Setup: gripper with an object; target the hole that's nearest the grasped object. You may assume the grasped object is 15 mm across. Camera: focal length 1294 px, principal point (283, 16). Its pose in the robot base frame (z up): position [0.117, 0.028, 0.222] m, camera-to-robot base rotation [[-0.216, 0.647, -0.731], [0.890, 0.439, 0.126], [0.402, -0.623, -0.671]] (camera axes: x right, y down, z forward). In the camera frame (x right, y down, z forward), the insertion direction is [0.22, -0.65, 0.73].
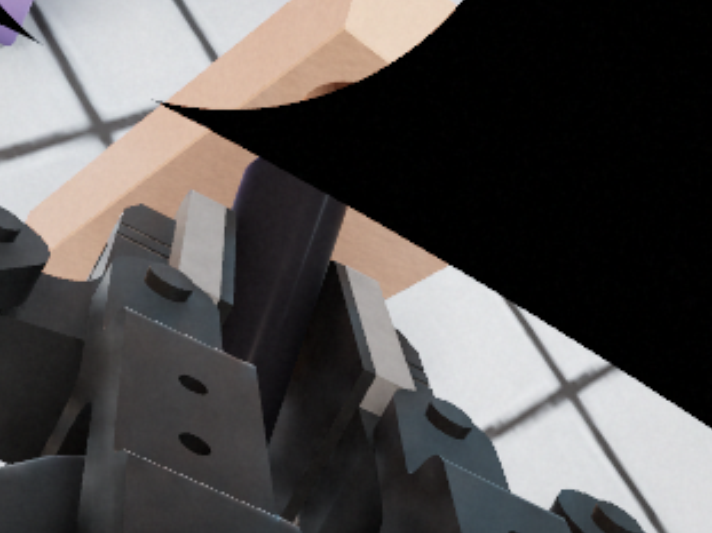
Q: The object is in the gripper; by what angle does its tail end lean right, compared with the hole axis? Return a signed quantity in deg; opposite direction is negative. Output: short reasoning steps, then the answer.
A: Leading end at (296, 188)
20 mm back along its center line: (254, 311)
If it were straight, that would be at (263, 306)
The difference has a component of 7.2 px left
At about 7.9 px/mm, that's 7.2 / 7.9 = 0.9 mm
Its tail end leans asin(0.9 / 20) = 3° that way, so its leading end points right
Final answer: -3
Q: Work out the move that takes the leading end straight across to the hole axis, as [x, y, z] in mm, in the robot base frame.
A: [0.0, 4.4, 4.2]
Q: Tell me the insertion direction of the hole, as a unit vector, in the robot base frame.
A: [-1.00, 0.00, 0.00]
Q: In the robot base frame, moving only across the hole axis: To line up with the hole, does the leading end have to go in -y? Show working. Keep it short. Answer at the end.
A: Move right ≈ 5.4 mm, along [0.00, 0.96, 0.27]
Move away from the camera ≈ -2.9 mm, along [0.00, 0.27, -0.96]
y: 5.4 × 0.96 + -2.9 × 0.27 = 4.4 mm
Final answer: No
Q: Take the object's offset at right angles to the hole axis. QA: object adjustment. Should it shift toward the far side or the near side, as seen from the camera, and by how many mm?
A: Near side, 2.9 mm
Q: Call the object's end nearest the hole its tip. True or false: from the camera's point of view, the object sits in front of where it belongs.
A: False
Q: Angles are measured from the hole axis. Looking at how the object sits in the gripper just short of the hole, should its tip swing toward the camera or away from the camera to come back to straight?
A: Its tip should swing 5° away from the camera.
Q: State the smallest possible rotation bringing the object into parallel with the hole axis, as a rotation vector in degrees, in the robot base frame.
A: [0, -5, 1]
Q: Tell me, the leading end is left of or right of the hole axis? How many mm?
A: 5.4 mm left
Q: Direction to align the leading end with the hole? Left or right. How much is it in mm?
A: 5.4 mm right
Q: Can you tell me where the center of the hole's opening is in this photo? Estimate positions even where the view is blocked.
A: (353, 122)
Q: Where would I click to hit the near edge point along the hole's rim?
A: (364, 84)
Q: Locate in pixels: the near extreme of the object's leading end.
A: (303, 156)
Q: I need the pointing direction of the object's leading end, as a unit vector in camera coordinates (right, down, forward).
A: [0.27, -0.69, 0.67]
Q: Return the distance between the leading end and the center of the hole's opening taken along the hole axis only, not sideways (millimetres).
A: 12.0
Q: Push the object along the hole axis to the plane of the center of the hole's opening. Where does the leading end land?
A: (313, 126)
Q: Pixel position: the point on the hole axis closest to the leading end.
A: (337, 185)
